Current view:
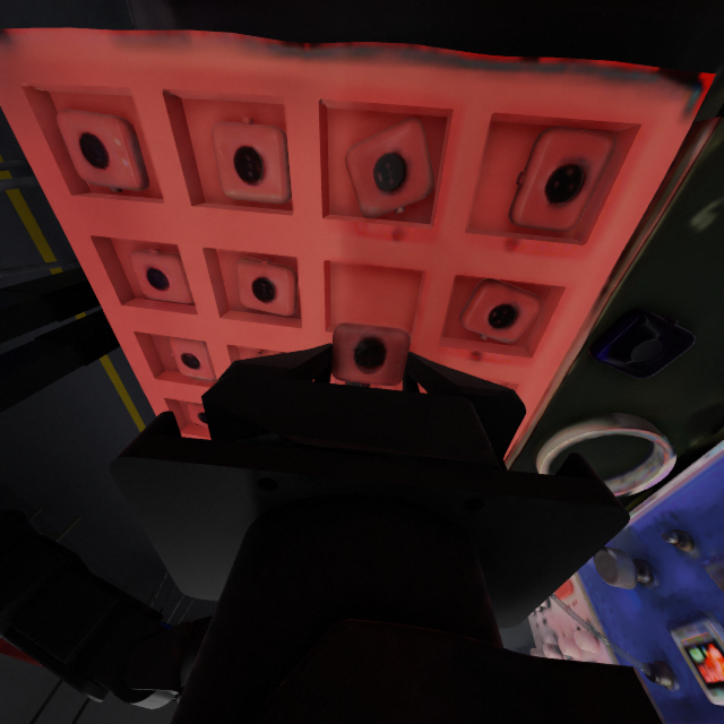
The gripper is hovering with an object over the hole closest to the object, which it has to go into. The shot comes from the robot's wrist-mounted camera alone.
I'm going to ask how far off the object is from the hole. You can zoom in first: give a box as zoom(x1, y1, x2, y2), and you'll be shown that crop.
zoom(310, 200, 520, 410)
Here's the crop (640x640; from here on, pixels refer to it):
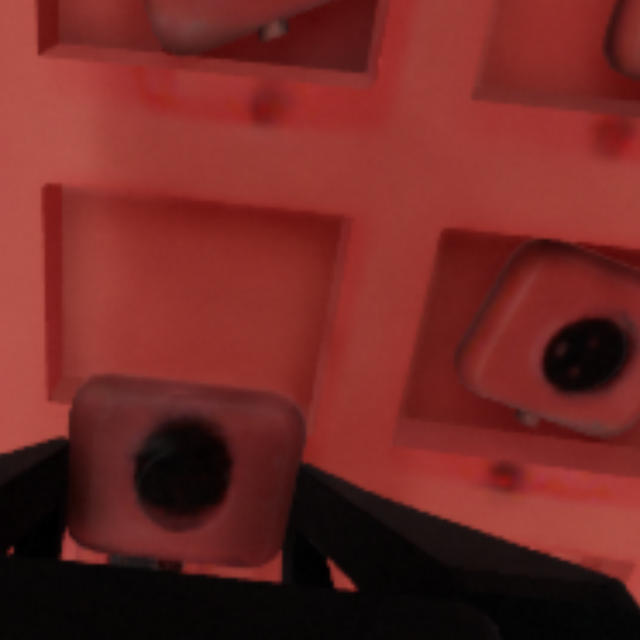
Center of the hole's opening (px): (186, 316)
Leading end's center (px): (181, 464)
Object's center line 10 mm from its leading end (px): (180, 492)
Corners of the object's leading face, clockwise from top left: (75, 364), (310, 391), (276, 553), (66, 530)
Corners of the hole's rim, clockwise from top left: (42, 181), (358, 215), (314, 436), (44, 400)
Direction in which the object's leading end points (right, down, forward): [0.05, -0.51, 0.86]
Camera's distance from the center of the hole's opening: 18.0 cm
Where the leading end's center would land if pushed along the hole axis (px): (200, 381)
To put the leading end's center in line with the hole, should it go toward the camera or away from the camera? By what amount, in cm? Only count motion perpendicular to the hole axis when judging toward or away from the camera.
Toward, 1.3 cm
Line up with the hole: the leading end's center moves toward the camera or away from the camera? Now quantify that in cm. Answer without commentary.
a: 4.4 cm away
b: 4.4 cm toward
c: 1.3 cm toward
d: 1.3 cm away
c
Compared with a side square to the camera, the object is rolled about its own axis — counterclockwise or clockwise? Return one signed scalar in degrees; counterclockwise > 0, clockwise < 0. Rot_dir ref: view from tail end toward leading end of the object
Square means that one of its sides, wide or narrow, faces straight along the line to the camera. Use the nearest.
-4
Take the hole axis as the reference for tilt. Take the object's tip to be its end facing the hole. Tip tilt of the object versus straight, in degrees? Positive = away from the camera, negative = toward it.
+4°
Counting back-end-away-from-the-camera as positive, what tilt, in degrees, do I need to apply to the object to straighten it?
4 degrees
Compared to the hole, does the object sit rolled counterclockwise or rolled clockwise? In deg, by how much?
Clockwise, 1°
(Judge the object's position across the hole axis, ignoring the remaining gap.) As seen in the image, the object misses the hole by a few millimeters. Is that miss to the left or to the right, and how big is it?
To the right, 6 mm
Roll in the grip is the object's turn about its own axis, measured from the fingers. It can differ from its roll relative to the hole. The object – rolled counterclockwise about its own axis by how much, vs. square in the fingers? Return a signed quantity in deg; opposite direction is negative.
0
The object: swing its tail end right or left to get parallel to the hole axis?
Left
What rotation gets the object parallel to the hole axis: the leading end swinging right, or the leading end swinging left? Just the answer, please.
Right
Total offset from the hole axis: 1.5 cm
